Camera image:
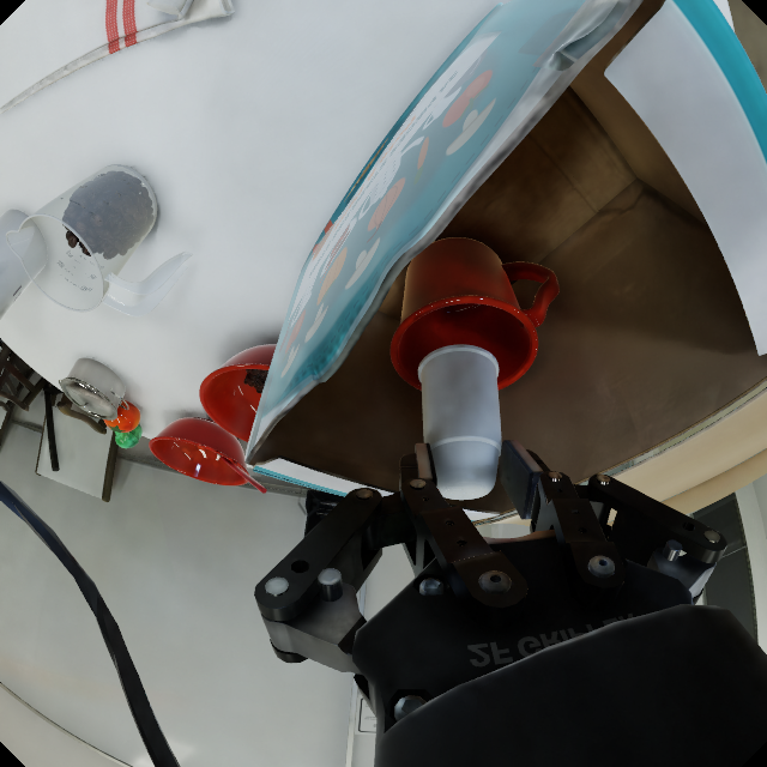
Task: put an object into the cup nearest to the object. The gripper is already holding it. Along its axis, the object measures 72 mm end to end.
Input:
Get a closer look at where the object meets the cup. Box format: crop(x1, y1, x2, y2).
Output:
crop(310, 250, 640, 580)
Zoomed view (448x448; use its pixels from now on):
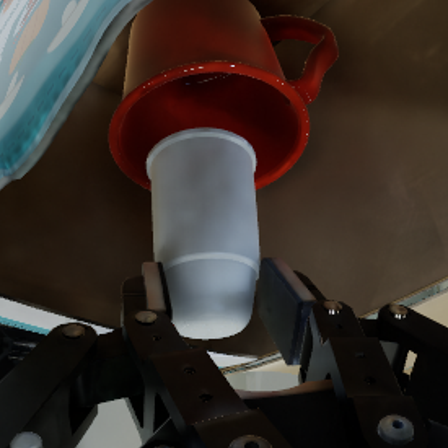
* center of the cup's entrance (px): (210, 143)
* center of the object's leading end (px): (201, 161)
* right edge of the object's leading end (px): (255, 157)
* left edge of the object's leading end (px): (147, 166)
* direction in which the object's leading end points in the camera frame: [0.07, -0.82, 0.58]
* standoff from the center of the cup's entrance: 14 mm
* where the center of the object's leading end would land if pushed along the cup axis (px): (198, 135)
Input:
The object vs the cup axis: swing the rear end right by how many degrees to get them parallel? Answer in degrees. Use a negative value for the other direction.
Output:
1
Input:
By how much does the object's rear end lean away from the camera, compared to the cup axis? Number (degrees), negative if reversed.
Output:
1
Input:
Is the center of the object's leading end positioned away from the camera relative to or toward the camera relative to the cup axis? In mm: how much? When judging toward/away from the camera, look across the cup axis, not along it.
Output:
6 mm toward
